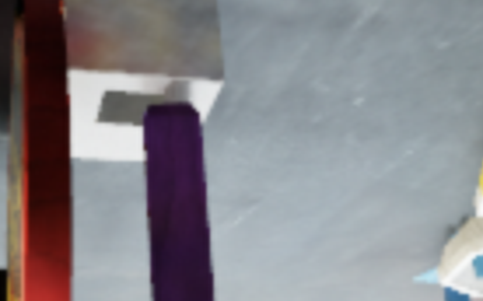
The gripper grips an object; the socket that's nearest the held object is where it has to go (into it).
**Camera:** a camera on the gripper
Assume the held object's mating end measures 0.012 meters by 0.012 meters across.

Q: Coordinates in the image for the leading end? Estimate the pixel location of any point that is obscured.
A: (170, 113)
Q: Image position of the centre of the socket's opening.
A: (129, 109)
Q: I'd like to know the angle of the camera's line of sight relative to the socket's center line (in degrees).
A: 58
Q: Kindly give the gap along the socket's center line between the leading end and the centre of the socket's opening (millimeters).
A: 3
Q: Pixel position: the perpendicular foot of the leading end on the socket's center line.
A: (130, 121)
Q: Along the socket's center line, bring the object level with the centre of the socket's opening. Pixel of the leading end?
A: (169, 101)
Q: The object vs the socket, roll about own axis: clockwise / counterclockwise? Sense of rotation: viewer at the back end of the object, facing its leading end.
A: Counterclockwise
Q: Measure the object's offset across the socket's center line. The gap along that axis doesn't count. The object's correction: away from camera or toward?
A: Away from the camera.
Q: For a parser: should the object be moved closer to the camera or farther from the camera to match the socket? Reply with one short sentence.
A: It should be moved farther from the camera.
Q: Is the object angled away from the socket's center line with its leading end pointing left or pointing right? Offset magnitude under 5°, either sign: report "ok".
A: ok
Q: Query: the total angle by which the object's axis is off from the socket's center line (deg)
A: 2
